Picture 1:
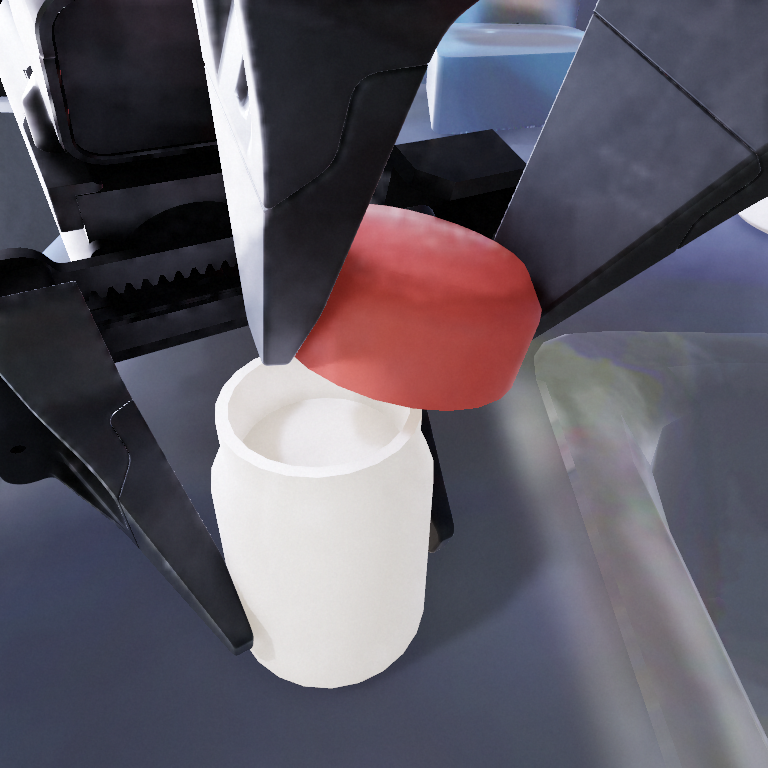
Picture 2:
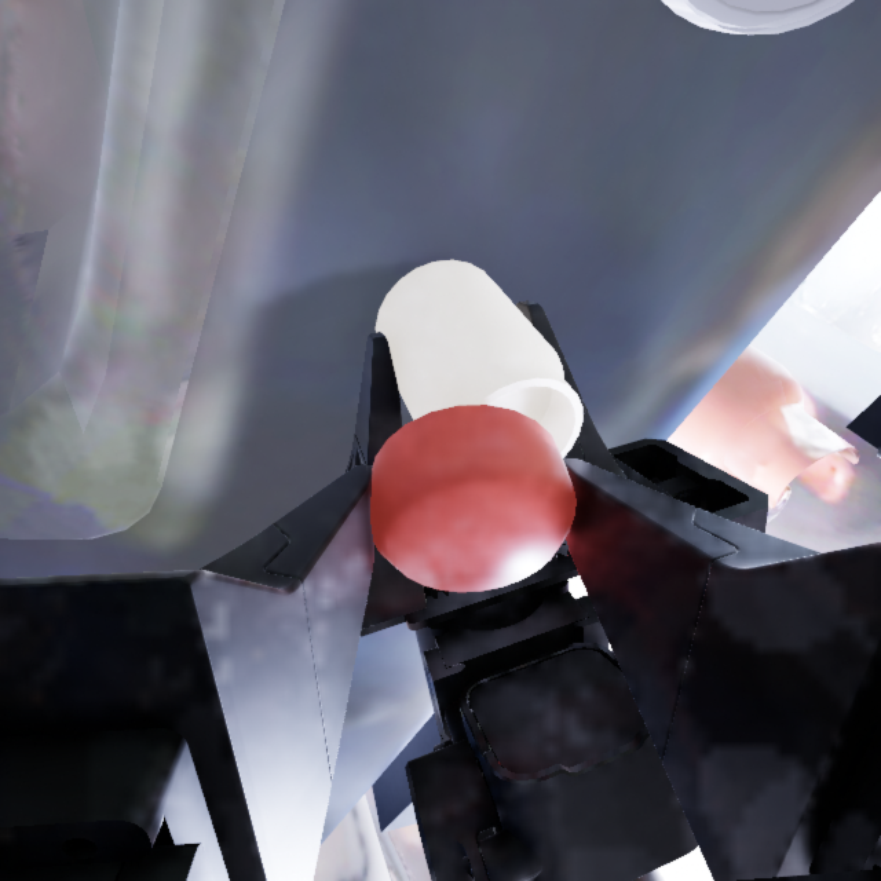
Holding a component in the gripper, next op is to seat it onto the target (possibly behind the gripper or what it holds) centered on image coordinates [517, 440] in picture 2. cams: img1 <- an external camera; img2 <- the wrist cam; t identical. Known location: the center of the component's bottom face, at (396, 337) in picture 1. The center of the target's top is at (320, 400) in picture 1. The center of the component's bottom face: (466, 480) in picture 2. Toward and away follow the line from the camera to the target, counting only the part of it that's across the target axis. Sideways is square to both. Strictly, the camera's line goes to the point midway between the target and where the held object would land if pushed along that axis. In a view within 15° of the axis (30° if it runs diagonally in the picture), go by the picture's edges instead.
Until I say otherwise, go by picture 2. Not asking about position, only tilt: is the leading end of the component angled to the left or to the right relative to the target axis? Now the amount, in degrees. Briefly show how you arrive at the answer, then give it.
Leading end at (466, 480)
10 mm back along its center line: (472, 516)
If it were straight, that would be at (483, 514)
The difference has a component of 10.8 px to the left
At about 4.87 px/mm, that's 10.8 / 4.87 = 2.2 mm
Its back end leans asin(2.2 / 10) = 13° that way, so its leading end points to the right
So: right, 13 deg
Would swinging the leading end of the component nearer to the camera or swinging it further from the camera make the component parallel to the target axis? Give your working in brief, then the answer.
Leading end at (466, 480)
10 mm back along its center line: (472, 516)
If it were straight, that would be at (483, 514)
The difference has a component of 3.1 px nearer to the camera
At about 2.93 px/mm, that's 3.1 / 2.93 = 1.1 mm
Its back end leans asin(1.1 / 10) = 6° that way, so its leading end points further from the camera
So: nearer
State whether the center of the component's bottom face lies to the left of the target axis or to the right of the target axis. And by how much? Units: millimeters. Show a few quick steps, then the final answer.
Leading end at (466, 480), target at (517, 440)
Gap along the axis ≈ 6.9 mm
Pushed straight on, it lands at (456, 459)
Its miss has a component of 63.0 px to the left
Scale that way ≈ 4.34 px/mm
Offset = 63.0 / 4.34 = 14.5 mm
So: left, 14.5 mm
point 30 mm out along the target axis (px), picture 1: (309, 228)
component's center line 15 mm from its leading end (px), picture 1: (420, 254)
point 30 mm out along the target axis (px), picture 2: (583, 539)
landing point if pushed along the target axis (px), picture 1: (394, 369)
